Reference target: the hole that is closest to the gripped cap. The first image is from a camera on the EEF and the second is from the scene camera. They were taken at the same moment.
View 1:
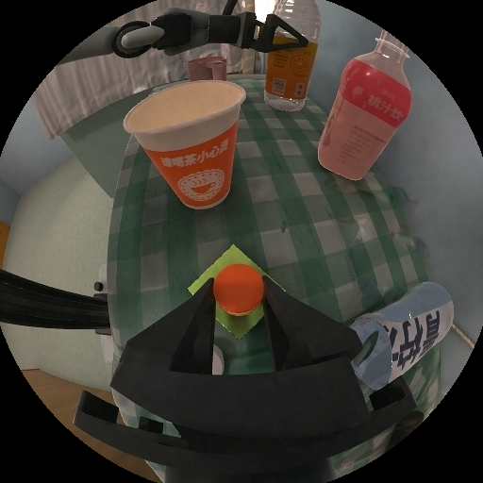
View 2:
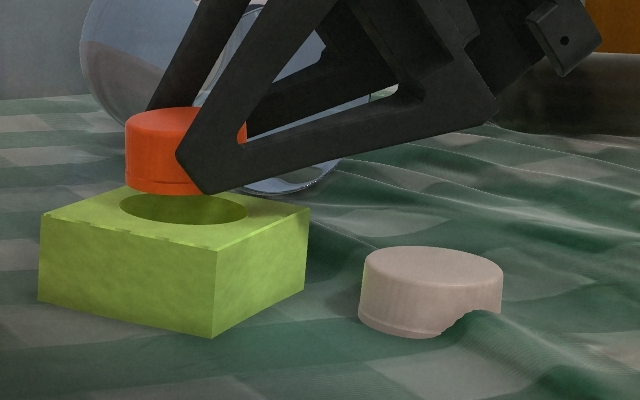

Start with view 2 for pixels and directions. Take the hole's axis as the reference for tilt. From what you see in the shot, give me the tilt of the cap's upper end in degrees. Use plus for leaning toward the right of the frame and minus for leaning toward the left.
-6°

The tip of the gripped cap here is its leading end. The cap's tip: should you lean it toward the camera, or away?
toward

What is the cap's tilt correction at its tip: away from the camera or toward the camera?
The tip needs 2° toward the camera.

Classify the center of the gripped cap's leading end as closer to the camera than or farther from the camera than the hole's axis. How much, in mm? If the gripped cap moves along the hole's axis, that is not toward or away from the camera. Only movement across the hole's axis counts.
closer, 0.1 mm
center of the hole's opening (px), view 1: (239, 292)
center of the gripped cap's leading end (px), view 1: (238, 292)
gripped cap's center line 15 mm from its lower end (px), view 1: (238, 287)
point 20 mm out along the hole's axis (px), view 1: (239, 290)
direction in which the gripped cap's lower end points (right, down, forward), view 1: [-0.01, 0.47, 0.88]
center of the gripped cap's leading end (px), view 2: (187, 178)
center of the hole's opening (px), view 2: (184, 208)
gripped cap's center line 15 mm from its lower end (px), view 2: (185, 124)
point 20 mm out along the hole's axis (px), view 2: (188, 135)
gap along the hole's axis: 8.1 mm
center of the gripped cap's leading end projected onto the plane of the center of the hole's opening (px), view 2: (185, 208)
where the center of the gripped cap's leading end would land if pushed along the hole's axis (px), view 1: (238, 293)
